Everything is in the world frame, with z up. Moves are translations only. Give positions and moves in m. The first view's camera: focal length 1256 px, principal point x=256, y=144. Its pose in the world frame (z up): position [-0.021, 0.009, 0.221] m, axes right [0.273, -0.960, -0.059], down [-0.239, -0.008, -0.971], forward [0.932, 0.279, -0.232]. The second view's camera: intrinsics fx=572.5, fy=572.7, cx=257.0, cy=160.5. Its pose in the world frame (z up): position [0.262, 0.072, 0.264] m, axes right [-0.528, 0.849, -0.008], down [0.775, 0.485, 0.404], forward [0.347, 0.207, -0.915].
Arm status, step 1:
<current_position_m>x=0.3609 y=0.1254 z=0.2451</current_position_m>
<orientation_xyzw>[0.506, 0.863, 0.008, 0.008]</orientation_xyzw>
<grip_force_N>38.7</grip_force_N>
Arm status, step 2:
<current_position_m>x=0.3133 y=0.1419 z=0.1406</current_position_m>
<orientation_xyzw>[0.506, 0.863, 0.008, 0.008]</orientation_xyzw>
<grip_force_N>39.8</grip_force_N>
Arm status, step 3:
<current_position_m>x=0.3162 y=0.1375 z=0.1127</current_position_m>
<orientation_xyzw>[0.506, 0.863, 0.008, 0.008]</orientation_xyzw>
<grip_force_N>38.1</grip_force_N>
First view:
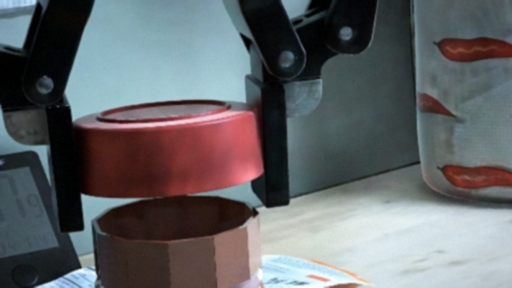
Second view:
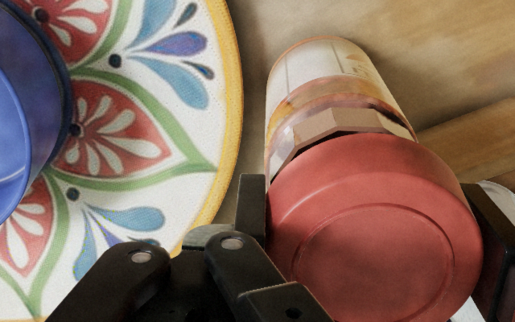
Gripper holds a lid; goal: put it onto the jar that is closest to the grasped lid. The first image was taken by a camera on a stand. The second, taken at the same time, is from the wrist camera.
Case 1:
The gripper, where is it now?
x=0.3162 y=0.1375 z=0.1127
